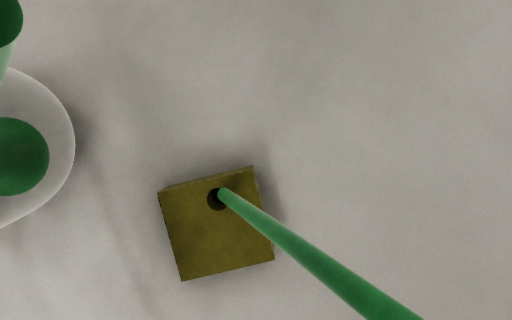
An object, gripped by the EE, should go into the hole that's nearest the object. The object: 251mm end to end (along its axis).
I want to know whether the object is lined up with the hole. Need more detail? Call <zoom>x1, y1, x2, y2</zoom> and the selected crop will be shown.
<zoom>180, 160, 280, 260</zoom>
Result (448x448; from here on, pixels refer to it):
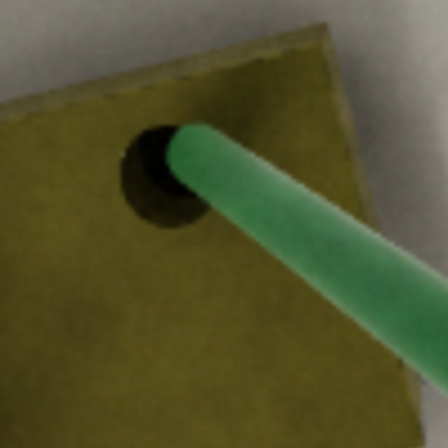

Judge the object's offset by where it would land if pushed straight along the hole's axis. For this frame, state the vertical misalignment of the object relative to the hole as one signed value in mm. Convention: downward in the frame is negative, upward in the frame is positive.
+4 mm

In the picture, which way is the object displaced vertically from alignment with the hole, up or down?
Up

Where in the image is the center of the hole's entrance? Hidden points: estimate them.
(169, 177)

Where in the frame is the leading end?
(197, 154)

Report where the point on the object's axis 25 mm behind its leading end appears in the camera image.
(252, 196)

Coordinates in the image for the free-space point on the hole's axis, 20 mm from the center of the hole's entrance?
(148, 211)

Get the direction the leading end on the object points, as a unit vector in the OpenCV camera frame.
[-0.33, -0.11, 0.94]

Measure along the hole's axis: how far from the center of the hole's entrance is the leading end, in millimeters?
Unclear when looking along the axis: roughly 0 to 8 mm. A side view would help.

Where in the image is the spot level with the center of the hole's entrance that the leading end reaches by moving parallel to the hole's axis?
(199, 149)
